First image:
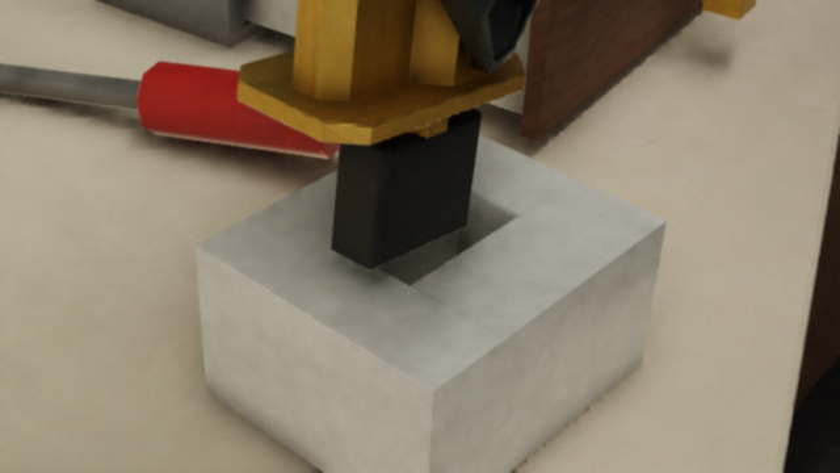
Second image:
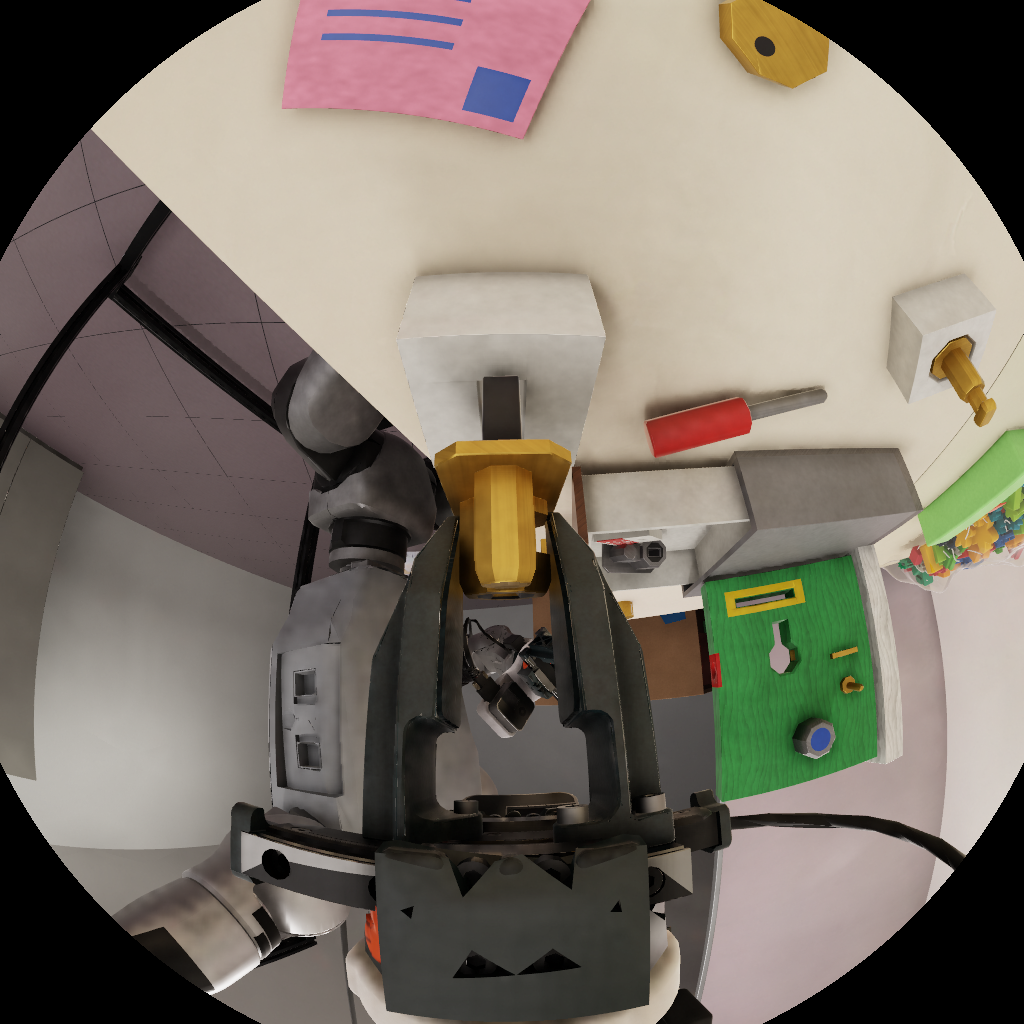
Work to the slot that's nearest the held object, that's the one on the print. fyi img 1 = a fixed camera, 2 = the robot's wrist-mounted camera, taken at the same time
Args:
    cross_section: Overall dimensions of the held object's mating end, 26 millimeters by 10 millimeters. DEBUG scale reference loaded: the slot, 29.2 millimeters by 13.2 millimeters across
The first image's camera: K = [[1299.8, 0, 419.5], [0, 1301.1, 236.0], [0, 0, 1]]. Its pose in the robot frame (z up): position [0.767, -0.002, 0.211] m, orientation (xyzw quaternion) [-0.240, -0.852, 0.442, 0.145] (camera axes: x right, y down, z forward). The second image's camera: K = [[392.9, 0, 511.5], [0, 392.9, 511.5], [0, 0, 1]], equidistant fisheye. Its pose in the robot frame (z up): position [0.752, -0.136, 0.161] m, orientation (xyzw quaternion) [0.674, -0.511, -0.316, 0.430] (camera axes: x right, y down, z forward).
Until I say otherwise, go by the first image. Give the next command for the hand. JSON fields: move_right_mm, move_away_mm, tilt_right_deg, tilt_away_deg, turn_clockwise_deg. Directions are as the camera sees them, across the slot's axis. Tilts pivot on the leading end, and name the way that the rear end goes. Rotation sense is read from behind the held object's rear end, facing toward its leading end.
{"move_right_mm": 6.5, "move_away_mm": 8.0, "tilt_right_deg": -4, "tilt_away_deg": -6, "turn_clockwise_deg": -1}
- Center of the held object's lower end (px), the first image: (399, 239)
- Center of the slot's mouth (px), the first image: (436, 232)
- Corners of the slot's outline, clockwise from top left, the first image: (350, 250), (460, 185), (518, 214), (410, 284)
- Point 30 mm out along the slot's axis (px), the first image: (444, 84)
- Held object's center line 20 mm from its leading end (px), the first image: (411, 135)
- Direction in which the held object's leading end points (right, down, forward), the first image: [-0.10, 0.87, 0.48]
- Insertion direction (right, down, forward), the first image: [-0.04, 0.82, 0.57]
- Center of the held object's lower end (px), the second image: (501, 400)
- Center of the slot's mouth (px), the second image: (502, 413)
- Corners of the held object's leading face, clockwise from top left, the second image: (482, 374), (519, 373), (516, 422), (486, 423)
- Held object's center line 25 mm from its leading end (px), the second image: (502, 477)
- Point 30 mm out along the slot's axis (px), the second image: (502, 495)
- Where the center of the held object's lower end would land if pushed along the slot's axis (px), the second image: (501, 392)
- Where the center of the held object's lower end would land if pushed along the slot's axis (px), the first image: (399, 256)
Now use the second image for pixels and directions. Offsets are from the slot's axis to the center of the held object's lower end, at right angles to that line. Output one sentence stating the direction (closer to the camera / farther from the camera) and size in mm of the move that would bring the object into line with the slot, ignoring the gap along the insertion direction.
Move it 10 mm farther from the camera.
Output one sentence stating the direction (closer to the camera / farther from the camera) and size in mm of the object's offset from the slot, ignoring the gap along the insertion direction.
The object is 10 mm closer to the camera.
